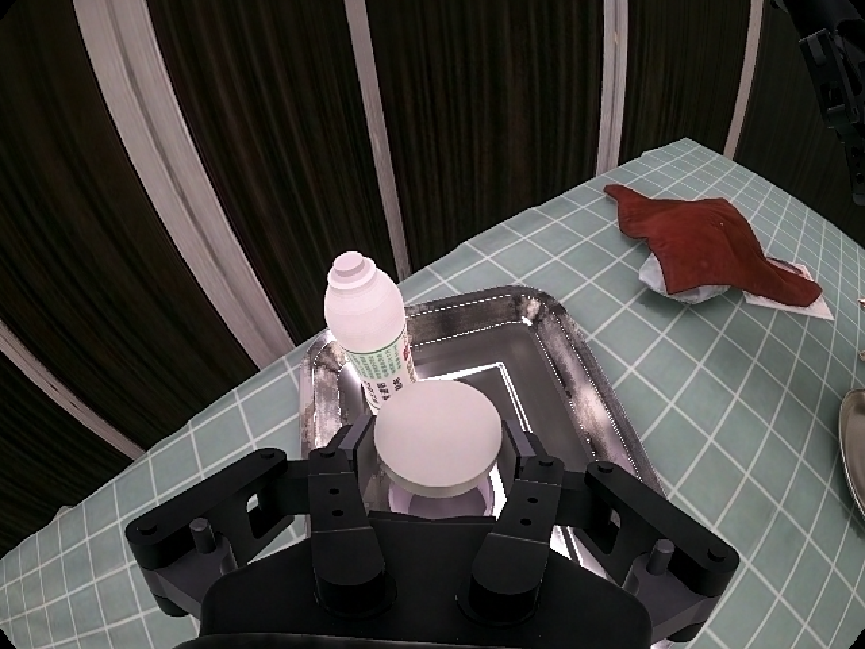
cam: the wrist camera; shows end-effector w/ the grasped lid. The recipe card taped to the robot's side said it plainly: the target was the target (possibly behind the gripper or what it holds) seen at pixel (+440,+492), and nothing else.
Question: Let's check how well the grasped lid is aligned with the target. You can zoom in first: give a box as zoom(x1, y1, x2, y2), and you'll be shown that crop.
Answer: zoom(300, 280, 600, 580)
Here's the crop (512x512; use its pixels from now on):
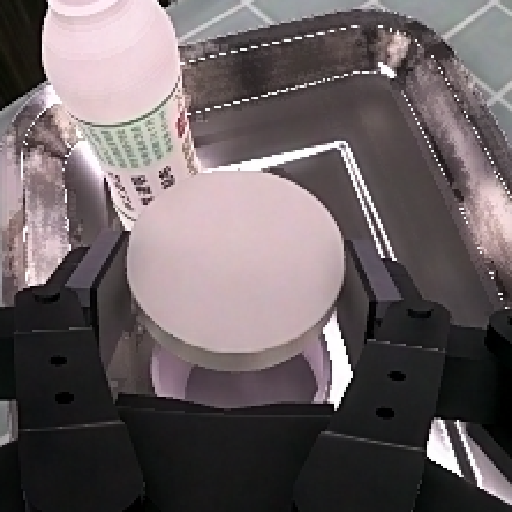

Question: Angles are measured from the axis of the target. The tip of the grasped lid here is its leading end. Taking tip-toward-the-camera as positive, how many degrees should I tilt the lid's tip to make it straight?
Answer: -6 degrees

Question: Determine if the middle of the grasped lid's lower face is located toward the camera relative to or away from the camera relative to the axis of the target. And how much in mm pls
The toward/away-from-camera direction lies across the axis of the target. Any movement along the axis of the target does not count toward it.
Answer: away, 19.9 mm
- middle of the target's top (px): [239, 362]
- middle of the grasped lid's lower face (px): [235, 275]
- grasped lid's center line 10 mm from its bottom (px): [235, 254]
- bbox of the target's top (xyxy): [151, 281, 330, 449]
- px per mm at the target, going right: 4.0
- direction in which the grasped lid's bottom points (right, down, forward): [0.00, 0.75, 0.66]
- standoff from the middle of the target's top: 9.4 mm
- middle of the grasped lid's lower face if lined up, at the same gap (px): [236, 353]
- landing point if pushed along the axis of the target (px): [238, 289]
